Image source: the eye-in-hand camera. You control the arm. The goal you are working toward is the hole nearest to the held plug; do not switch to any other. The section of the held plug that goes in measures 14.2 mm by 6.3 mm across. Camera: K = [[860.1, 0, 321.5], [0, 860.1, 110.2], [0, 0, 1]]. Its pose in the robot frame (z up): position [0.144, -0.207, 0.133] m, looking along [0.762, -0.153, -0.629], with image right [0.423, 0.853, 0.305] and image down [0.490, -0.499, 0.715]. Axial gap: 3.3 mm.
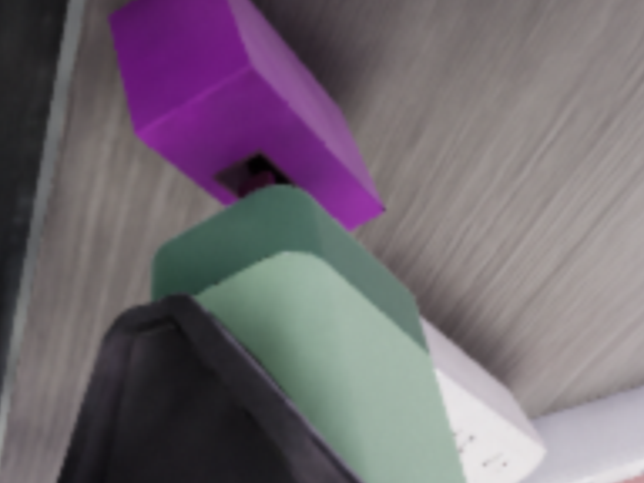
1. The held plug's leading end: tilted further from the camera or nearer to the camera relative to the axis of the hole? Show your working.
If it were straight, the held plug would be seen about 55° from end-on
It's seen about 48° from end-on
Its rear end leans 55 - 48 = 7° nearer to the camera, so its leading end points further from the camera
Answer: Further
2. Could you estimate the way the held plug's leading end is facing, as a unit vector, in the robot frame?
[0.17, 0.08, -0.98]
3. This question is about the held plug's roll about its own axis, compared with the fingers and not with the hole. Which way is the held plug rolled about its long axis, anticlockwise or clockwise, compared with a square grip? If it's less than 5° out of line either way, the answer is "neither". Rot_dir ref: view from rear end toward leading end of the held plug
neither
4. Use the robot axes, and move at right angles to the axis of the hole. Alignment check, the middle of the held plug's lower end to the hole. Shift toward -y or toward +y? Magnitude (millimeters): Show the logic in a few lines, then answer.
Move to the right ≈ -1.6 mm, along [0.31, 0.95, 0.00]
Move further from the camera ≈ 0.0 mm, along [0.95, -0.31, 0.00]
y: -1.6 × 0.95 + 0.0 × -0.31 = -1.5 mm
Answer: -y, 1.5 mm
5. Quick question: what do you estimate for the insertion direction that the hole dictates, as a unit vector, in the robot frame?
[0.00, 0.00, -1.00]
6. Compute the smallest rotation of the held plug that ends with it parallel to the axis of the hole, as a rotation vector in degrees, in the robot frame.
[-5, 10, 0]
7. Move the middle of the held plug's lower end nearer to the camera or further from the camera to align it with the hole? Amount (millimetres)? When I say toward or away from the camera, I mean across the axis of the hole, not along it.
0.0 mm
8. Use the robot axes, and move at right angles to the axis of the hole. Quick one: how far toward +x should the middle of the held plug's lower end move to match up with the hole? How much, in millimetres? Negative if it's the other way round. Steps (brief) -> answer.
Move to the right ≈ -1.6 mm, along [0.31, 0.95, 0.00]
Move further from the camera ≈ 0.0 mm, along [0.95, -0.31, 0.00]
x: -1.6 × 0.31 + 0.0 × 0.95 = -0.5 mm
Answer: -0.5
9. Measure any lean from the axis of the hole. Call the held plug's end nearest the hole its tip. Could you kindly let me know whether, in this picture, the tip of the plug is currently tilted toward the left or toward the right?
The tip is tilted toward the right.
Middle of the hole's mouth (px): [262, 186]
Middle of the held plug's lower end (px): [276, 198]
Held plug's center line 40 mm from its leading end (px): [312, 419]
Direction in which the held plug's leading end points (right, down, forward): [-0.16, -0.66, 0.74]
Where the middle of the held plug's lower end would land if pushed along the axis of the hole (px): [271, 183]
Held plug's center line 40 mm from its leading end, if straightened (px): [355, 424]
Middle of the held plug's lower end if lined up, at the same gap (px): [267, 202]
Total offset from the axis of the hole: 1.6 mm
